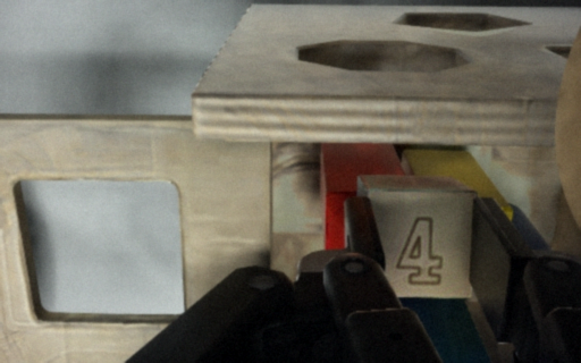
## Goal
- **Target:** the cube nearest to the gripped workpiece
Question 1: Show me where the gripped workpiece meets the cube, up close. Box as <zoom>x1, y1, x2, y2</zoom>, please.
<zoom>301, 83, 581, 363</zoom>
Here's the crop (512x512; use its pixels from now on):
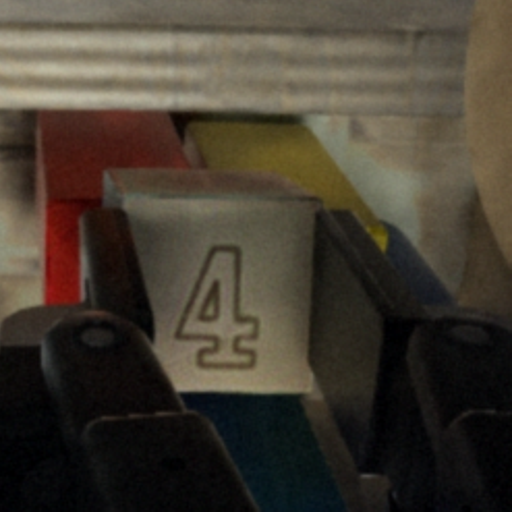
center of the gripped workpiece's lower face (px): (187, 254)
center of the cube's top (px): (124, 272)
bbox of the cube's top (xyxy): [44, 198, 209, 341]
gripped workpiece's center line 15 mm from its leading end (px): (202, 274)
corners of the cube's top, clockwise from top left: (45, 199), (209, 198), (199, 340), (44, 341)
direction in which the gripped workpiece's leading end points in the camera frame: [0.02, -0.15, 0.99]
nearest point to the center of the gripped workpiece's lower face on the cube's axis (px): (131, 304)
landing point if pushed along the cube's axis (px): (177, 224)
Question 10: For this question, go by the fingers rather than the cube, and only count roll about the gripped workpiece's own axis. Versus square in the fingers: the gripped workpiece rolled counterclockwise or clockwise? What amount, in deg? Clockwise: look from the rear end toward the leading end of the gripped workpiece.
clockwise, 1°
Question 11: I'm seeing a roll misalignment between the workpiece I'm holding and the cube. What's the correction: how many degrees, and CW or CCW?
2° CCW
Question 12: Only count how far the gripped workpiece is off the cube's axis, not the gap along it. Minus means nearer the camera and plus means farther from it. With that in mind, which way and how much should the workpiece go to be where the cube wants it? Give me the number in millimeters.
+6.4 mm
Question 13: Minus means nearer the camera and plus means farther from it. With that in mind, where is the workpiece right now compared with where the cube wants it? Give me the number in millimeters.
-6.4 mm
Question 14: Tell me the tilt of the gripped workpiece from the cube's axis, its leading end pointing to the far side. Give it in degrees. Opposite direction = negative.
13
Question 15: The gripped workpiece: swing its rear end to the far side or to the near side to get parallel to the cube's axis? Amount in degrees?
far side, 13°
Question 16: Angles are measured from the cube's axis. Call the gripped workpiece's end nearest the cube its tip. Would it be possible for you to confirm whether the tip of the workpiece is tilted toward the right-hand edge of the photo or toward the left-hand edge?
It is tilted toward the left-hand edge.
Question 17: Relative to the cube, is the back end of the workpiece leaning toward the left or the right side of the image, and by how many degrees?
Toward the right side, 4 degrees
